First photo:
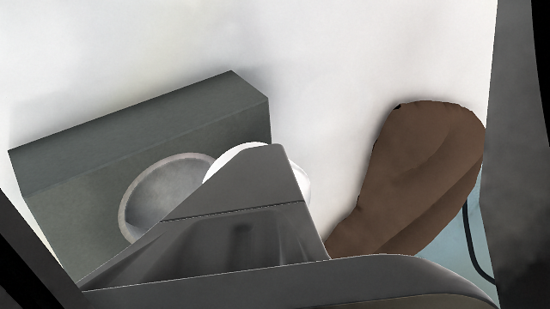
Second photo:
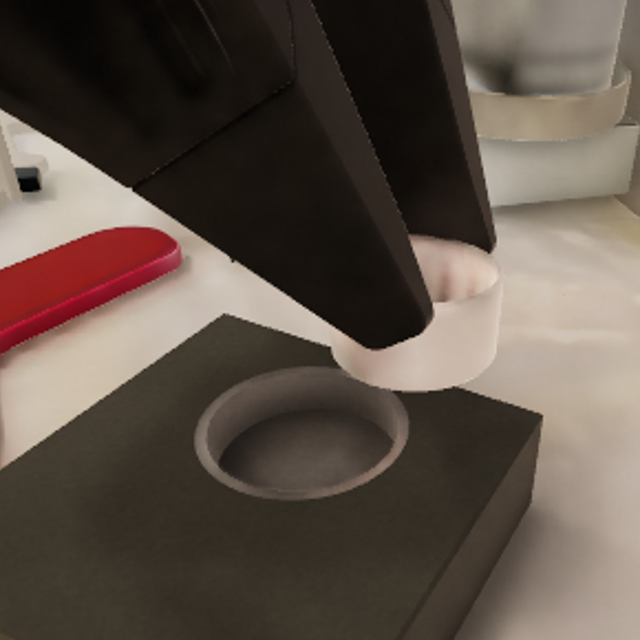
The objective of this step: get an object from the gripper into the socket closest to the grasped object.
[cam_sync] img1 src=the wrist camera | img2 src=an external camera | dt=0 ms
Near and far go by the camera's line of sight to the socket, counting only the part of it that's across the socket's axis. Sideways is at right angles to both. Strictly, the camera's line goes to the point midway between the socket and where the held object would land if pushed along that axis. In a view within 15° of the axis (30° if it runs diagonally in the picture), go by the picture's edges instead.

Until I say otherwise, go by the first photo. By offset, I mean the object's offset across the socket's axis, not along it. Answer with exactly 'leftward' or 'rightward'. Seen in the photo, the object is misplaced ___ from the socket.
rightward
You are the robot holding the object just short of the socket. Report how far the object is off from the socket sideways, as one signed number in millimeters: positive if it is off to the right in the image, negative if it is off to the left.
+19.0 mm
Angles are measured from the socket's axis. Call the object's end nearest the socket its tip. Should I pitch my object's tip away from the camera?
No.
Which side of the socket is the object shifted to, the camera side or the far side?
The camera side, 4.4 mm.
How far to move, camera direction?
4.4 mm away from the camera.
